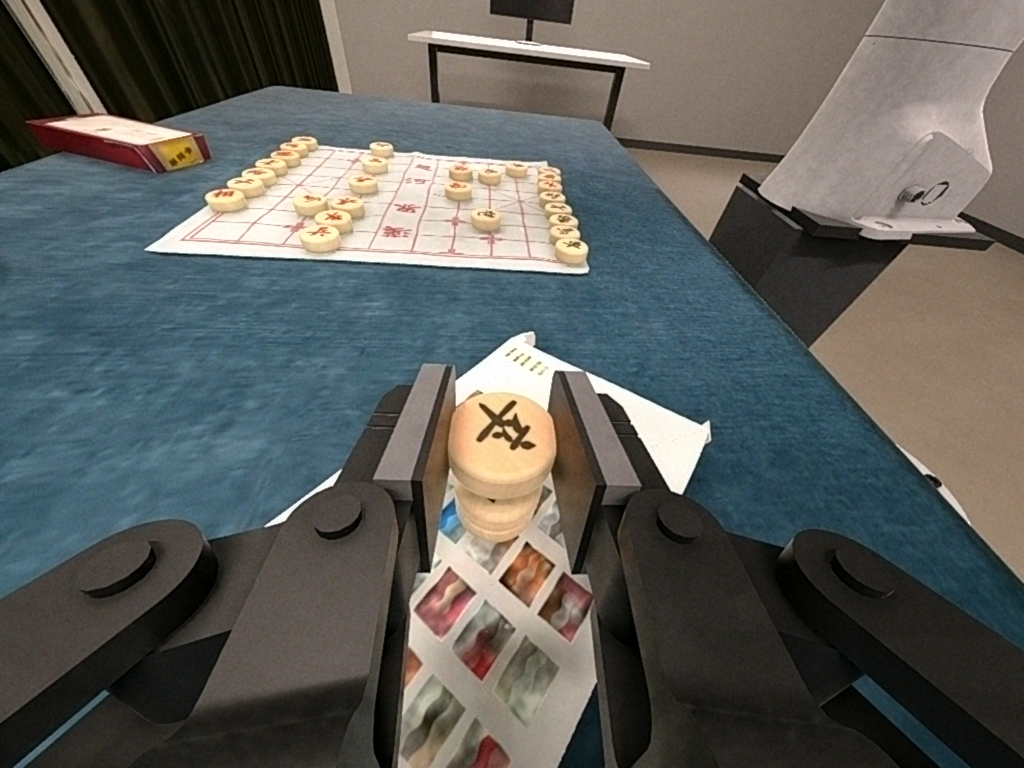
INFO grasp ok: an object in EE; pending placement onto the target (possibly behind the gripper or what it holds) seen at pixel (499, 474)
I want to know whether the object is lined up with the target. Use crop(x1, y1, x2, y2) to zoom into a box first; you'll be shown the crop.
crop(390, 410, 590, 610)
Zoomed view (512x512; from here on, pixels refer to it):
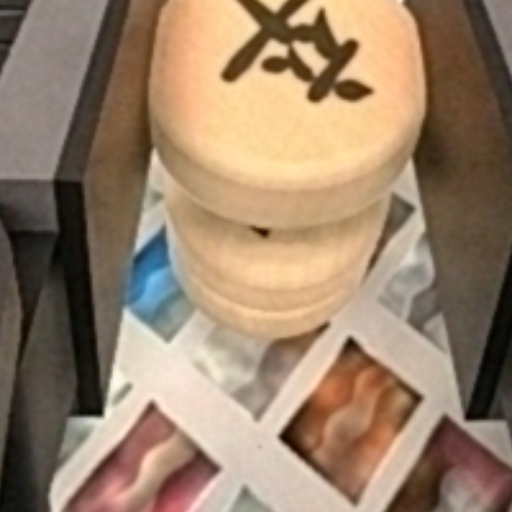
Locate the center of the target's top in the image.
[279, 165]
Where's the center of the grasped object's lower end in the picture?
[283, 111]
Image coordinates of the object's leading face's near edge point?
[267, 236]
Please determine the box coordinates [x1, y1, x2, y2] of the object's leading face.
[147, 11, 415, 236]
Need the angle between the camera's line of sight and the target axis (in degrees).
28.0 deg
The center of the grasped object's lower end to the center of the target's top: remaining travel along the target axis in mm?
16 mm
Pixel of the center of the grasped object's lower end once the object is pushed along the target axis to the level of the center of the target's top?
[274, 188]
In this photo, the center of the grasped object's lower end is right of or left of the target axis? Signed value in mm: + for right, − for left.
0
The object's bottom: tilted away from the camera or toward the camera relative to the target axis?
toward
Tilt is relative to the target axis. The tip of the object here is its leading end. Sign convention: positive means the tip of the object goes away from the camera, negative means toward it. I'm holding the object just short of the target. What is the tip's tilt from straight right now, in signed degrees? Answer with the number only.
-3.5
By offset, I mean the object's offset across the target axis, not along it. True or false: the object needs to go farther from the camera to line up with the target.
True
